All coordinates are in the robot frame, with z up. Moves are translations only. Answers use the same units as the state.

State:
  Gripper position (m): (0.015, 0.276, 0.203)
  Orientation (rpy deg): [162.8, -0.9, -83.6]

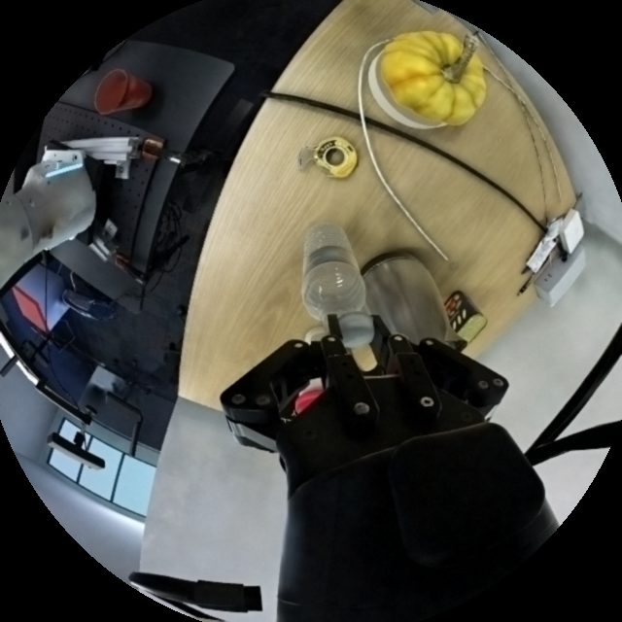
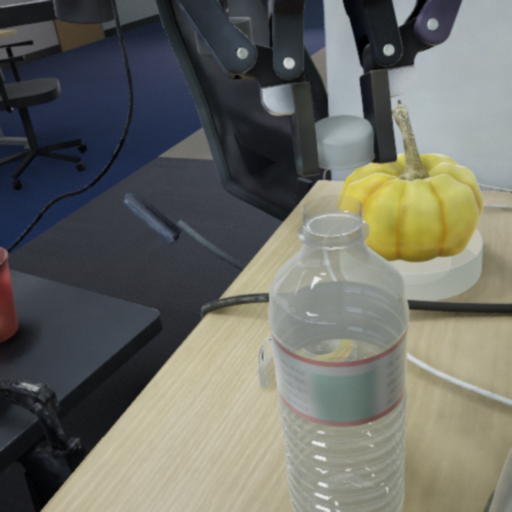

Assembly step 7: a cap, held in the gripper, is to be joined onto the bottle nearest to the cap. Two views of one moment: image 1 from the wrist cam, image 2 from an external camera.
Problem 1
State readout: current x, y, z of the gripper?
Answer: (0.015, 0.276, 0.203)
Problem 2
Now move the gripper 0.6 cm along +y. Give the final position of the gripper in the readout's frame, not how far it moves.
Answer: (0.015, 0.282, 0.203)
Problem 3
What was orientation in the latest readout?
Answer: [162.8, -0.9, -83.6]
